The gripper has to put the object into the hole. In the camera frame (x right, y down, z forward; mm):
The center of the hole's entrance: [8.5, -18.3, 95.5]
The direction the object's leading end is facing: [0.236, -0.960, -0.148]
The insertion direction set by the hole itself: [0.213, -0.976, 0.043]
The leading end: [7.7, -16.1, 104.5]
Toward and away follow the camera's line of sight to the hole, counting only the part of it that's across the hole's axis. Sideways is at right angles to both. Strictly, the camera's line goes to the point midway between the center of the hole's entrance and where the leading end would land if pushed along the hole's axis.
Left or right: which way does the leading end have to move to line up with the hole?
Right

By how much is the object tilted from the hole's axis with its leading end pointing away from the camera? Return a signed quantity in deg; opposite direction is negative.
-11

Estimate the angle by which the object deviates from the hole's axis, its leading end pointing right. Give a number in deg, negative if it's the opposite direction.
2

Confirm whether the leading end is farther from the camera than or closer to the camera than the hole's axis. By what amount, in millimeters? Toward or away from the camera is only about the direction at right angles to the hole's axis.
9.2 mm farther
